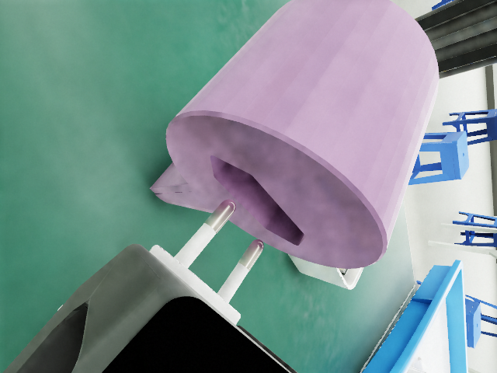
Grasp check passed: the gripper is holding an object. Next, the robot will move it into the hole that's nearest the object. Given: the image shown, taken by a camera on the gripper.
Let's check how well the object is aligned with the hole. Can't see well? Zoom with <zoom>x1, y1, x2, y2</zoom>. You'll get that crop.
<zoom>110, 90, 360, 340</zoom>
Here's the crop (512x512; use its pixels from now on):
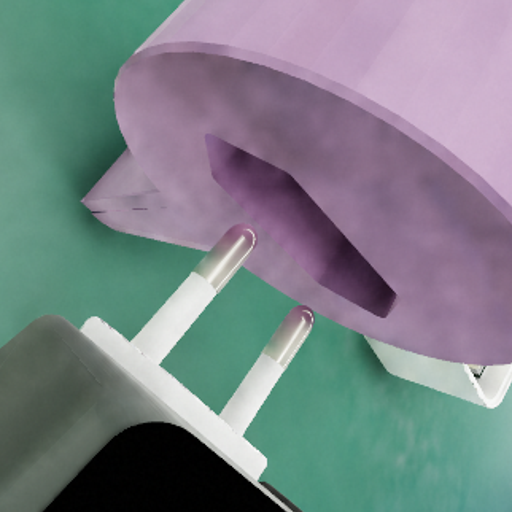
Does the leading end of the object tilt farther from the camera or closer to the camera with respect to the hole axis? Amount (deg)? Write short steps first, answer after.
Leading end at [282, 270]
10 mm back along its center line: [236, 332]
If it were straight, that would be at [241, 336]
The difference has a component of 0.3 px closer to the camera
At about 1.21 px/mm, that's 0.3 / 1.21 = 0.2 mm
Its back end leans asin(0.2 / 10) = 1° that way, so its leading end points farther from the camera
Answer: Farther, 1 degree
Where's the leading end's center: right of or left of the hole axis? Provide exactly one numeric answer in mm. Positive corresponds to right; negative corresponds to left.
-0.4
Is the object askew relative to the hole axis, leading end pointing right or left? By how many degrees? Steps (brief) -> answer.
Leading end at [282, 270]
10 mm back along its center line: [236, 332]
If it were straight, that would be at [241, 336]
The difference has a component of 6.5 px left
At about 8.05 px/mm, that's 6.5 / 8.05 = 0.8 mm
Its back end leans asin(0.8 / 10) = 5° that way, so its leading end points right
Answer: Right, 5 degrees
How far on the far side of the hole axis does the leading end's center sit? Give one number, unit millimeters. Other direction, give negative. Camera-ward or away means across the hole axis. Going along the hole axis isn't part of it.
8.5
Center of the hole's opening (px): [306, 238]
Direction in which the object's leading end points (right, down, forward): [0.57, -0.71, 0.42]
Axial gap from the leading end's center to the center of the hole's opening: 2.4 mm
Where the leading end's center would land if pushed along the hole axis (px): [291, 256]
